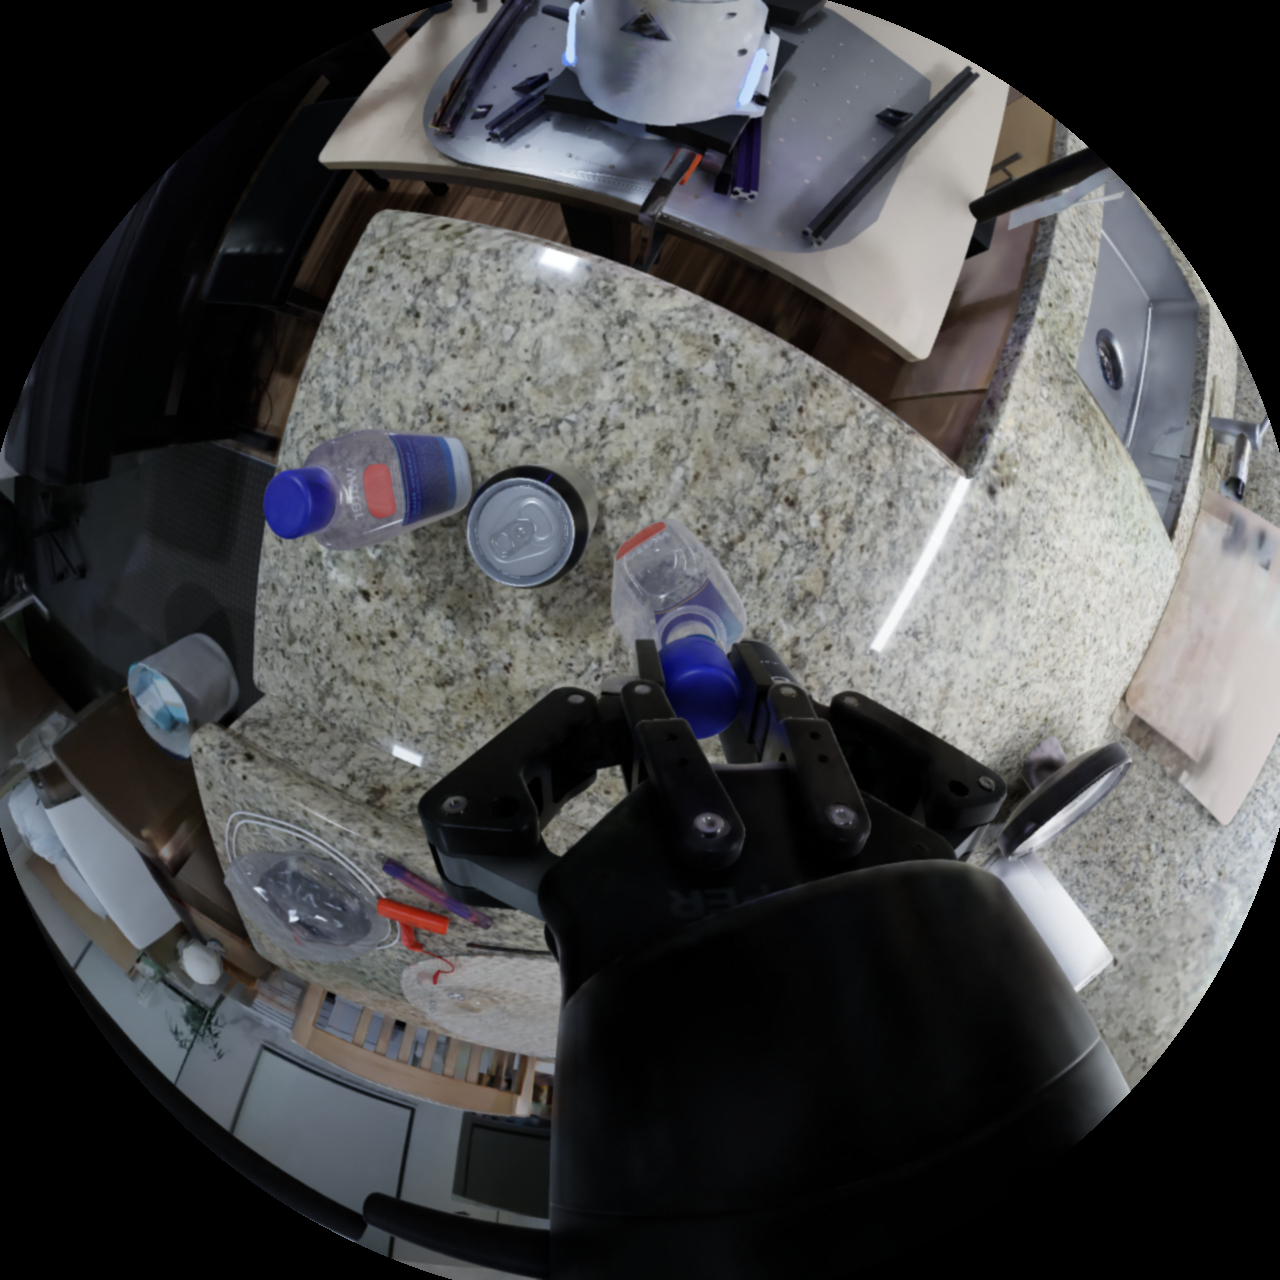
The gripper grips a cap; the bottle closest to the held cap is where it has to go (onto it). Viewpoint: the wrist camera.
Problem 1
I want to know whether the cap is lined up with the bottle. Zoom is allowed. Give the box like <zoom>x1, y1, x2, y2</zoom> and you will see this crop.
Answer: <zoom>630, 600, 760, 730</zoom>
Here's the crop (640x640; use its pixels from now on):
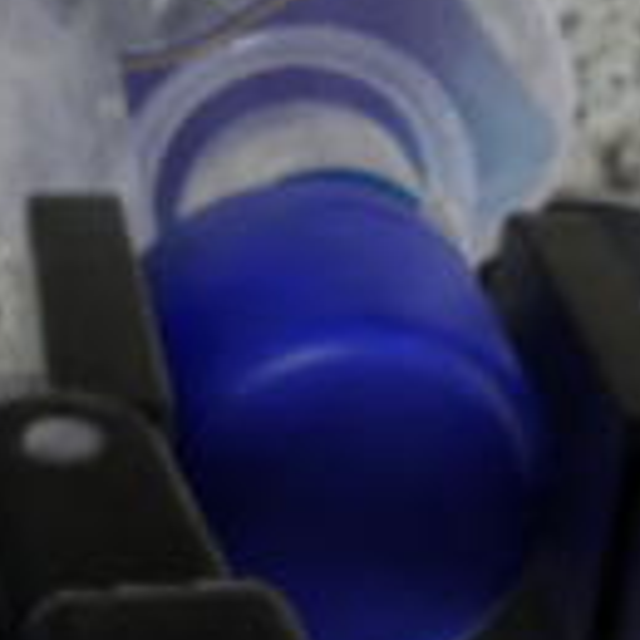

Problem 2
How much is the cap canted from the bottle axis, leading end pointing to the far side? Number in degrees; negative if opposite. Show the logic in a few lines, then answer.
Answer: If it were straight, the cap would be seen about 28° from end-on
It's seen about 30° from end-on
Its back end leans 30 - 28 = 2° to the far side, so its leading end points to the near side
Final answer: -2

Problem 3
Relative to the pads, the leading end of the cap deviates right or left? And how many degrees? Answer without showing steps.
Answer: left, 1°

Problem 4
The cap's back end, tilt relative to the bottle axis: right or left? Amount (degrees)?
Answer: right, 1°

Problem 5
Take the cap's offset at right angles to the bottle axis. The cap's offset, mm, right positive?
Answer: -4.2 mm

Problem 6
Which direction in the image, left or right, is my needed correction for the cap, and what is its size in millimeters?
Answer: Right, 4.2 mm

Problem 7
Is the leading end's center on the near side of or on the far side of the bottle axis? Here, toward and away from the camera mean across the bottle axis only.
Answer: near side
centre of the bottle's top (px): (326, 291)
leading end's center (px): (293, 361)
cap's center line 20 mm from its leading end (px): (339, 500)
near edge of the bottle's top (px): (281, 154)
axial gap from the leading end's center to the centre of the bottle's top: 13.3 mm
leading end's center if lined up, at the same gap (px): (352, 364)
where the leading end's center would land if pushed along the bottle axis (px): (271, 288)
